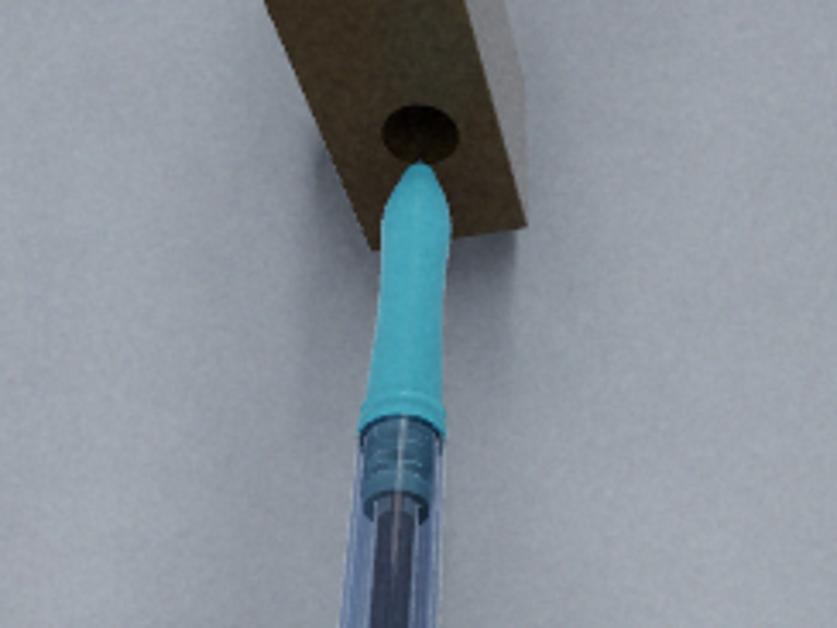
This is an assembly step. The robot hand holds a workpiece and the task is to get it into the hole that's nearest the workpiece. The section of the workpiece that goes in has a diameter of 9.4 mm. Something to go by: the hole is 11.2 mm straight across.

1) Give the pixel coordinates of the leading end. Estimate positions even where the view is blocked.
(421, 153)
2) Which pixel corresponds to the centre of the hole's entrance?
(420, 135)
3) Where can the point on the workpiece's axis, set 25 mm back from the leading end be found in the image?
(413, 268)
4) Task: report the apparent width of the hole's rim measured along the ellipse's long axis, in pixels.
77
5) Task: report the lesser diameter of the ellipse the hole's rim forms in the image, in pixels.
60
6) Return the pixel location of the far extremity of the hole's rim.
(418, 165)
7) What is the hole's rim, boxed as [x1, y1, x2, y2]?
[381, 104, 458, 164]
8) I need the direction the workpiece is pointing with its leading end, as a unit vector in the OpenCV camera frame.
[-0.02, -0.73, 0.68]
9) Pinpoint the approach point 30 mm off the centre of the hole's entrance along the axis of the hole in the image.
(410, 286)
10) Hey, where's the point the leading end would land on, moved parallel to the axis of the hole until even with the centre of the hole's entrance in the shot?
(421, 146)
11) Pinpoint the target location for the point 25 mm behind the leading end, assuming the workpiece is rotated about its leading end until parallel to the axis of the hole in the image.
(413, 277)
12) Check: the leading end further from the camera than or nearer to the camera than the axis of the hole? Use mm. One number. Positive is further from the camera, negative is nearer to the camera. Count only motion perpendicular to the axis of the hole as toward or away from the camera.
+1.9
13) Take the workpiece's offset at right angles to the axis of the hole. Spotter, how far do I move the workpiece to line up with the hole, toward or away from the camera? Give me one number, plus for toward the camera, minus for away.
+1.9 mm
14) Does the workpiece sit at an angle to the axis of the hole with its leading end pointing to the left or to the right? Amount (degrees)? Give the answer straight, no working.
0.2° right
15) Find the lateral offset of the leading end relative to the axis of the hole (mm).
2.0
